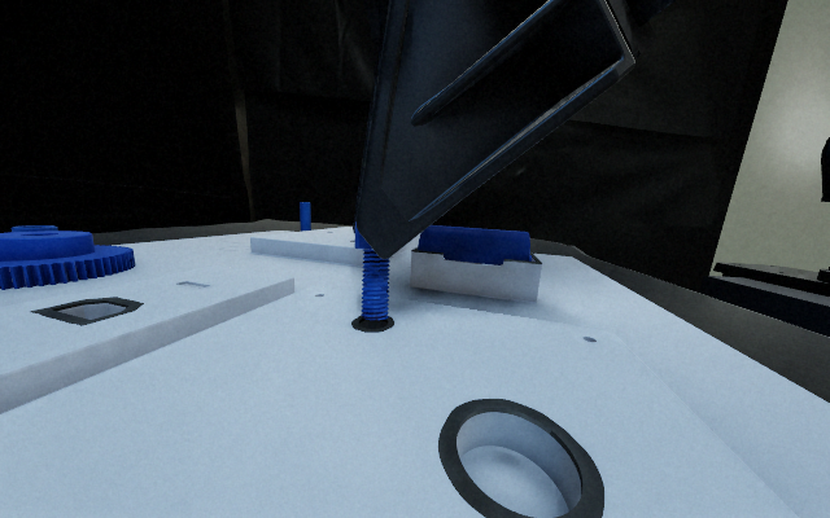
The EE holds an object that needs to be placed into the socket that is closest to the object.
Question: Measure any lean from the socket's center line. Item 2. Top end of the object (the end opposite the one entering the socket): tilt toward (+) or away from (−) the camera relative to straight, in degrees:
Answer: -11°
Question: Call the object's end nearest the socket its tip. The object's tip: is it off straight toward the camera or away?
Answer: Toward, by 11°.
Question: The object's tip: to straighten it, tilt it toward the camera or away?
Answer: Away, by 11°.
